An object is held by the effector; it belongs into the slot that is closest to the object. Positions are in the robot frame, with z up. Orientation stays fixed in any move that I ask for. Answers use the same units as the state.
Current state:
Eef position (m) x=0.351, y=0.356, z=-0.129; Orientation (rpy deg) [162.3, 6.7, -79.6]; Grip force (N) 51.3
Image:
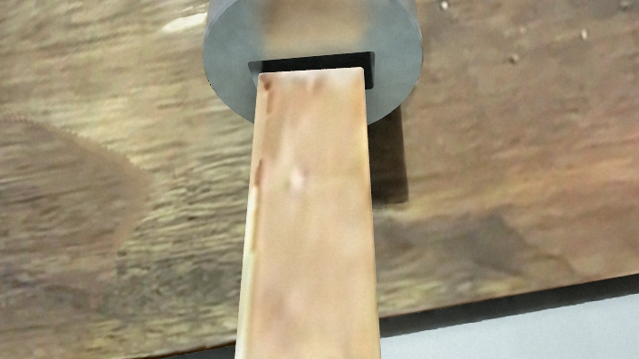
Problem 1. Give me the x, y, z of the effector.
x=0.351, y=0.356, z=-0.129
